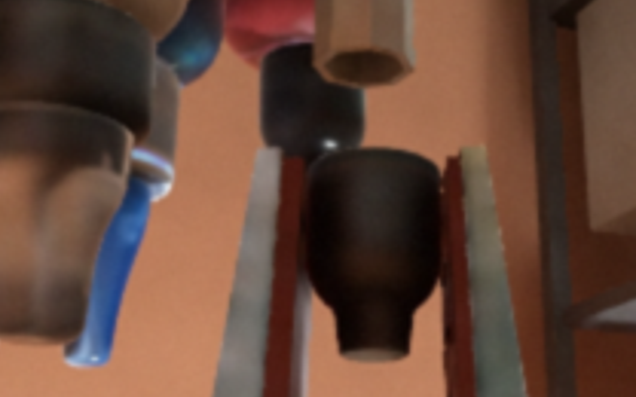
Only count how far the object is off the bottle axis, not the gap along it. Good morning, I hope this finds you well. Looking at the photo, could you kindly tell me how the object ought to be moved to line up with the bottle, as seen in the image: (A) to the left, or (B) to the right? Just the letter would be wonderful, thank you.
A

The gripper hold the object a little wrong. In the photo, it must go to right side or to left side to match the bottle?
Left side

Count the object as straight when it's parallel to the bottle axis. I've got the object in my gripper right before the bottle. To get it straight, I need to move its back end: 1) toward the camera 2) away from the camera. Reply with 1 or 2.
2

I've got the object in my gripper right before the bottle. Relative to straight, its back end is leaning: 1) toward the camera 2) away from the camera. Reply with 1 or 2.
1

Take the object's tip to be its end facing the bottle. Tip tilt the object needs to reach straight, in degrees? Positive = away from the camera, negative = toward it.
-2.6°
